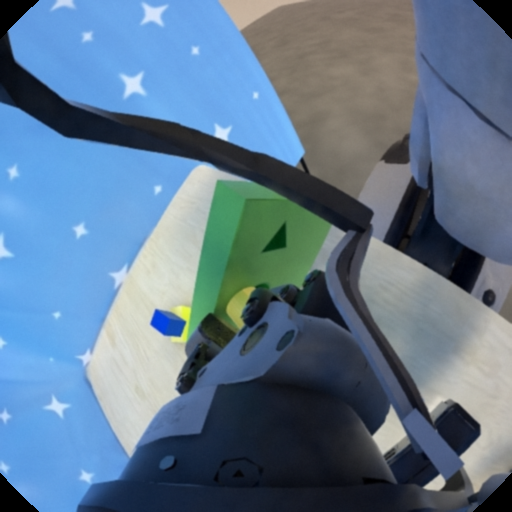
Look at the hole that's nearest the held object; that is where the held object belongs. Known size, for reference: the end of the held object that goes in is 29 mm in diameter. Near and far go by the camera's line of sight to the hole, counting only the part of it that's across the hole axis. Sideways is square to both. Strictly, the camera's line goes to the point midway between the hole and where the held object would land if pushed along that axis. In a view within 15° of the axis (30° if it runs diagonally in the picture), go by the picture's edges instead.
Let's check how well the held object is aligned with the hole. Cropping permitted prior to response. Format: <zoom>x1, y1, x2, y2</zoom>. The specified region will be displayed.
<zoom>190, 250, 310, 370</zoom>
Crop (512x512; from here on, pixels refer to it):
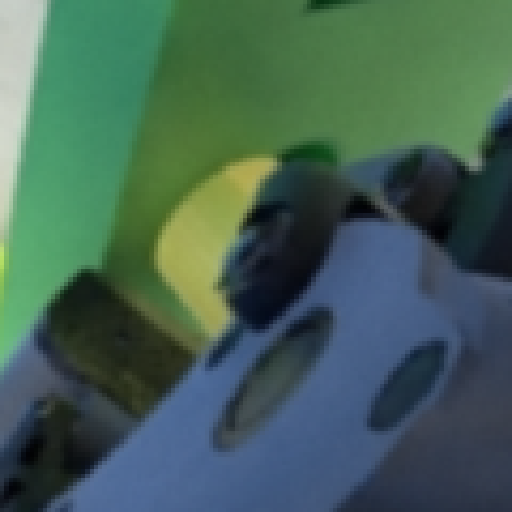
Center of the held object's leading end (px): (223, 221)
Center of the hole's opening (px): (276, 205)
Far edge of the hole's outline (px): (297, 230)
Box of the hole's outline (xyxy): [212, 143, 336, 264]
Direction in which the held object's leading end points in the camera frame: [-0.62, -0.55, 0.56]
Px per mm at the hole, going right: 5.4
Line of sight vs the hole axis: 64.5°

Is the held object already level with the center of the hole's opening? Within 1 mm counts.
Yes
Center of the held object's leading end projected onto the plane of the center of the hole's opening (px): (220, 218)

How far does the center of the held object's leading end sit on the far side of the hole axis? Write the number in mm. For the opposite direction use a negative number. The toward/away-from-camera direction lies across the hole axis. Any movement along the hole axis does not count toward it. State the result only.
-11.6

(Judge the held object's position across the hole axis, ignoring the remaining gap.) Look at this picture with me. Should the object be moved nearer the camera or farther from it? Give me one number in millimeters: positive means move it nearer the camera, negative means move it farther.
-11.6 mm

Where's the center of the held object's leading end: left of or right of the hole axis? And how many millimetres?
8.9 mm left
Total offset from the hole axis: 14.7 mm
